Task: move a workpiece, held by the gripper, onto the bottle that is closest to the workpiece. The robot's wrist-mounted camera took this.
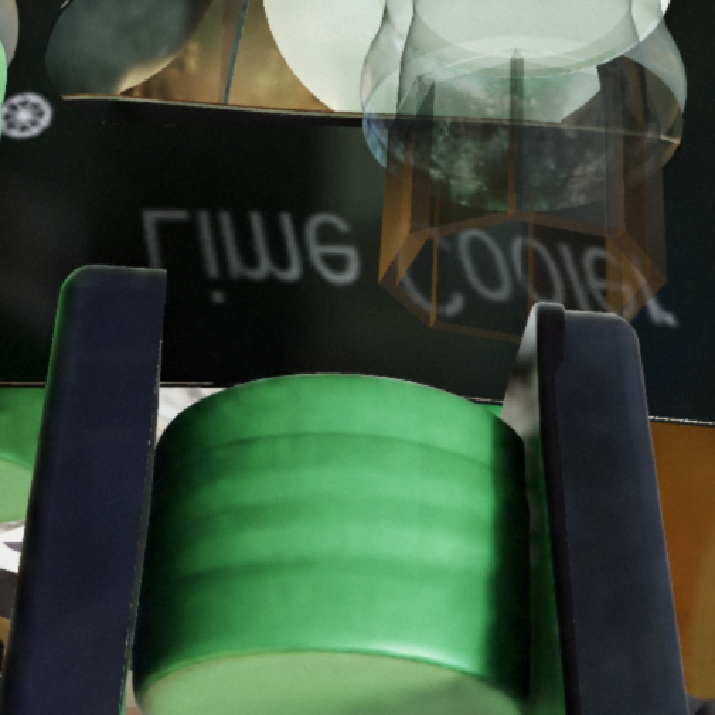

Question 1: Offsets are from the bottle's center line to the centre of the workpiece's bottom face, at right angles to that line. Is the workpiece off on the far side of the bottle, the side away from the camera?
No
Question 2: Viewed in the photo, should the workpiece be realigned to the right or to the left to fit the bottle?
Right
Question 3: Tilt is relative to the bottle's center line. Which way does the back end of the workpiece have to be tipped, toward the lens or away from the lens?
Away from the lens
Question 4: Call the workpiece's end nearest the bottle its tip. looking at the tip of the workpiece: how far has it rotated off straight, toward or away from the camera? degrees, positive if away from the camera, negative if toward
+5°
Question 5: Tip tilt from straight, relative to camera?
5° away from the camera.
